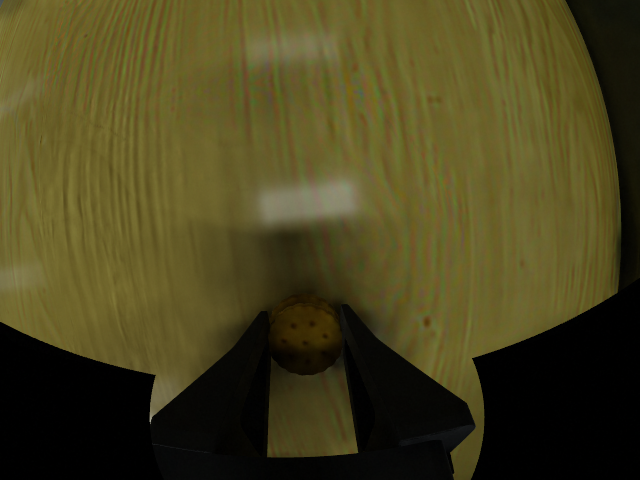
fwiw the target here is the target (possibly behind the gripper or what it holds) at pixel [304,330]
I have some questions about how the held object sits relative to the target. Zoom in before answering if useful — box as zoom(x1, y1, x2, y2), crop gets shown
zoom(250, 260, 390, 400)
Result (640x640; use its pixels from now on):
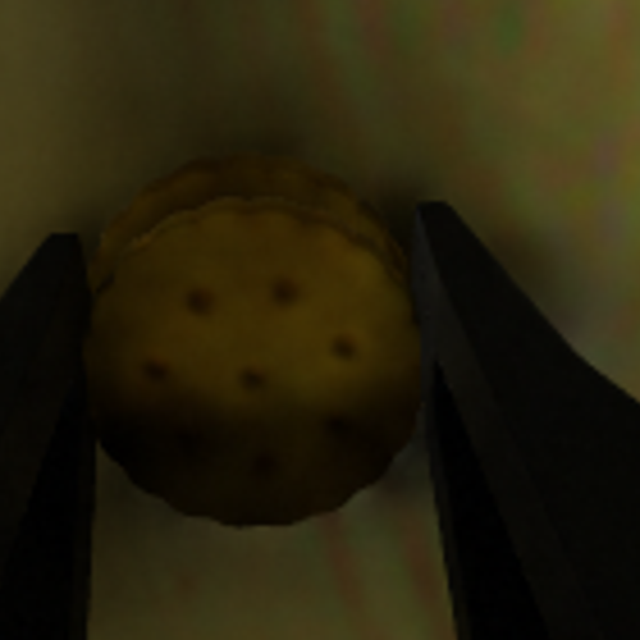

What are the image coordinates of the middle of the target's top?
(248, 321)

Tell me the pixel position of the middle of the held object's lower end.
(254, 357)

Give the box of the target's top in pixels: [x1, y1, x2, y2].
[83, 166, 411, 462]

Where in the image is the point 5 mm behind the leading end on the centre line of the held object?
(255, 374)

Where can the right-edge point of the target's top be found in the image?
(413, 313)

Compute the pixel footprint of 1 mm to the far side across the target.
8.9

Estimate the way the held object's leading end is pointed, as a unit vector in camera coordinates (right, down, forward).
[-0.07, 0.01, 1.00]

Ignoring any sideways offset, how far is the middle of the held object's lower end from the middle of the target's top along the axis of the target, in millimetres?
4 mm

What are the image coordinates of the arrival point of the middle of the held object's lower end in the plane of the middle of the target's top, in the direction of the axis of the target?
(253, 343)

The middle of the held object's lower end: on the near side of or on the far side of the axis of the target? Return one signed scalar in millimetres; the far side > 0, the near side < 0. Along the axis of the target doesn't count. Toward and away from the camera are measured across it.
3

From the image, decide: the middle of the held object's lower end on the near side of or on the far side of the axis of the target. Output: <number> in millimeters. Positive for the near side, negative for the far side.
-3

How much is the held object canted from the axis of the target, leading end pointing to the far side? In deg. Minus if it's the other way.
4

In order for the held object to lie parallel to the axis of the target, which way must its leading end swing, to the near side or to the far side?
Near side
